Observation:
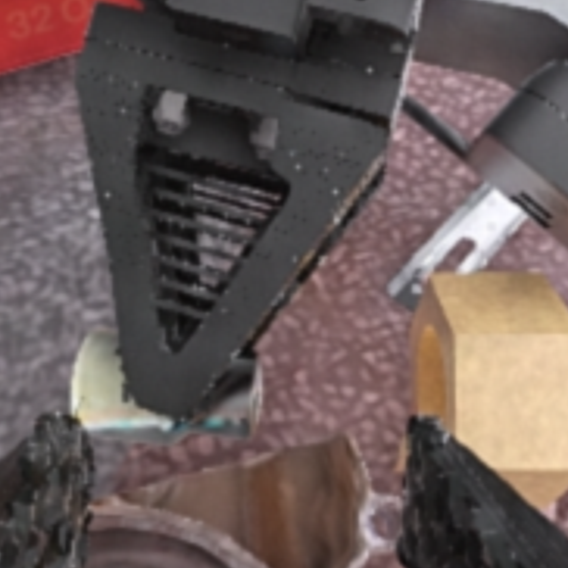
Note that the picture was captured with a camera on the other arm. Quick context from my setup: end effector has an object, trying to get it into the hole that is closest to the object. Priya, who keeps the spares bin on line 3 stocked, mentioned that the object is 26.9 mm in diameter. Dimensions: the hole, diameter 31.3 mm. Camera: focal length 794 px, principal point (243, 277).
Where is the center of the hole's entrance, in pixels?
(430, 390)
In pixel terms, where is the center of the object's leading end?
(256, 400)
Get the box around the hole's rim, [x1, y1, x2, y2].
[416, 325, 446, 456]
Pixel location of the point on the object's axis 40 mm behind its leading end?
(100, 382)
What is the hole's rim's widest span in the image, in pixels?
131 px
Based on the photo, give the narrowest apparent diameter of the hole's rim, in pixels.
29 px
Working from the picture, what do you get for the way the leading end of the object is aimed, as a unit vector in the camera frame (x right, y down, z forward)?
[0.98, 0.09, -0.16]
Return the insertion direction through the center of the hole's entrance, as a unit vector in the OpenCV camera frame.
[1.00, 0.00, -0.01]
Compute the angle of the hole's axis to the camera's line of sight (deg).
77 degrees
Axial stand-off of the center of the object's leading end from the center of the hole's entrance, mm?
43 mm
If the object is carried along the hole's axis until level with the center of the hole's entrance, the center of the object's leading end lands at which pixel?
(430, 399)
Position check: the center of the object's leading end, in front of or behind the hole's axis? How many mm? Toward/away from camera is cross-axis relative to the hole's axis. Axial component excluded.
Can't tell exactly from this view: probably between 10 mm in front and 5 mm behind. A closer look or another angle would help.
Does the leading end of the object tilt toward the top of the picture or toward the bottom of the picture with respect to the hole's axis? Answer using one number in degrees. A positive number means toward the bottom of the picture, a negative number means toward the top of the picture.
6
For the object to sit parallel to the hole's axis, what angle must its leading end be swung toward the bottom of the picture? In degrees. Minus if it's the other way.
-6
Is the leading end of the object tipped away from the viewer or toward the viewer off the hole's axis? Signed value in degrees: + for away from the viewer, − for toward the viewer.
-8
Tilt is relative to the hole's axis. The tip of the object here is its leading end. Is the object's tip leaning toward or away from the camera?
It's leaning toward the camera.
